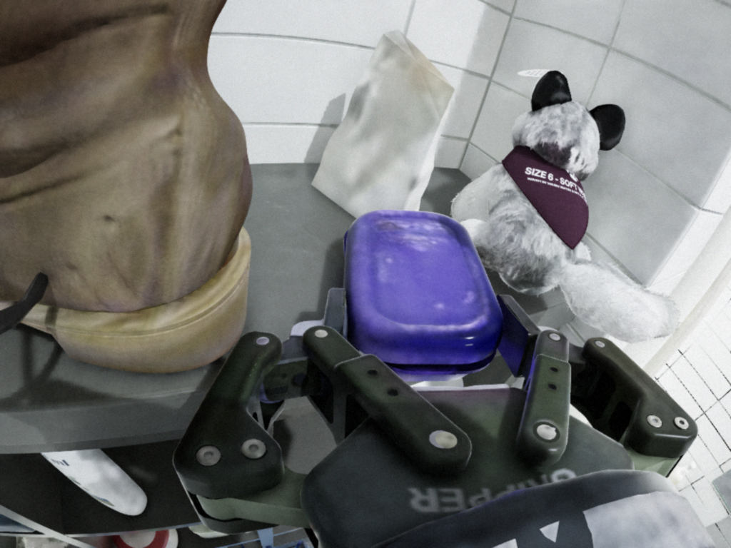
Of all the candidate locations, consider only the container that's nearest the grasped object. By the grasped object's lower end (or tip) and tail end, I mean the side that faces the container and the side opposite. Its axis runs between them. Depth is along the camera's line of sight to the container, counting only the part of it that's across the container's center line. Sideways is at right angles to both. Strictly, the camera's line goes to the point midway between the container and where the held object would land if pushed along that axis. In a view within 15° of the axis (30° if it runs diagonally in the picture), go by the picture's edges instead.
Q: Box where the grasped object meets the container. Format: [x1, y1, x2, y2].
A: [280, 220, 550, 490]
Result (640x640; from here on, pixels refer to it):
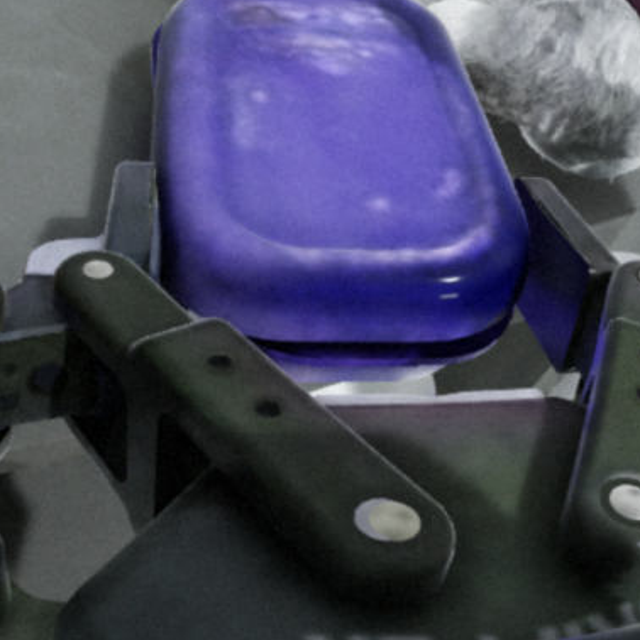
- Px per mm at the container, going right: 4.5
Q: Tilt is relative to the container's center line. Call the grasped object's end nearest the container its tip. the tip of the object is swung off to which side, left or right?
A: right
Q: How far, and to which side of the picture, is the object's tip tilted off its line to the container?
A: 9° to the right
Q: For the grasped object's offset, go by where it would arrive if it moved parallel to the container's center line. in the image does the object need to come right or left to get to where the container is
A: right
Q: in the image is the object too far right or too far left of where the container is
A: too far left
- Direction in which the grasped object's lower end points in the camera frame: [-0.06, 0.78, 0.62]
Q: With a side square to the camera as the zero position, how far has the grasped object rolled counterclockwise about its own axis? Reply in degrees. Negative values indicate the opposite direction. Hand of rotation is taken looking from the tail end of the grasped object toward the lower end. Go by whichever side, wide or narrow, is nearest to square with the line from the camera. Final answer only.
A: +13
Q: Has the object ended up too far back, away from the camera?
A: No
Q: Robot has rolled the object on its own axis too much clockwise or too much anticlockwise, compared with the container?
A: clockwise
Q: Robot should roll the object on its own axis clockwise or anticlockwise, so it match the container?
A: anticlockwise
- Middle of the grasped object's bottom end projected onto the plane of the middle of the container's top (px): (313, 161)
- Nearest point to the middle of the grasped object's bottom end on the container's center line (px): (333, 125)
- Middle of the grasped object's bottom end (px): (324, 134)
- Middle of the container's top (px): (322, 151)
